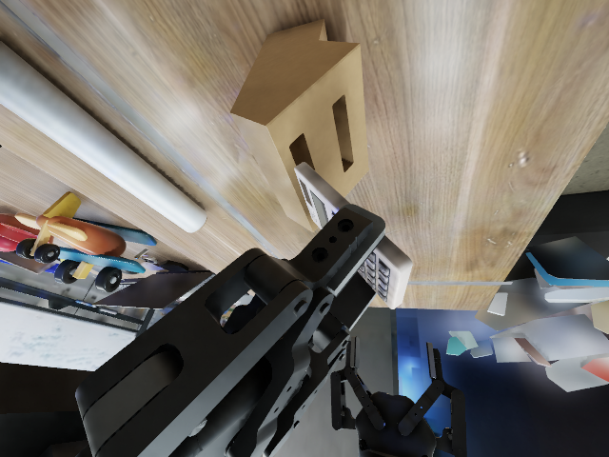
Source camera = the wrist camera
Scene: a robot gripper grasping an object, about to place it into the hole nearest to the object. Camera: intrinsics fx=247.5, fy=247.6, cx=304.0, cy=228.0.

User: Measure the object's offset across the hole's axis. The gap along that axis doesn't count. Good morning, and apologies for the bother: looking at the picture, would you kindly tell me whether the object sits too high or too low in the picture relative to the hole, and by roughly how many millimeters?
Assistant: Too low, by 11.4 mm
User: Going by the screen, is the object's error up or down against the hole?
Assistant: The error is down on the screen.
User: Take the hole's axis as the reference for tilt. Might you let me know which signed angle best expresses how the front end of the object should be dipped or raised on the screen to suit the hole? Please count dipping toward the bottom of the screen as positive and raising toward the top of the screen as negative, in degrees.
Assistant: +14°
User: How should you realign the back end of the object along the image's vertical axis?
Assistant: Tilt it up
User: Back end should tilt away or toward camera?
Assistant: away
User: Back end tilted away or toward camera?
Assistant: toward
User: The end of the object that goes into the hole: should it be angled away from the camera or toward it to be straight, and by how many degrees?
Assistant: Toward the camera, 8°
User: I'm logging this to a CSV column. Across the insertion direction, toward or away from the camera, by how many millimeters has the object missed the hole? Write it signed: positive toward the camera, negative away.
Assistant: 2.3
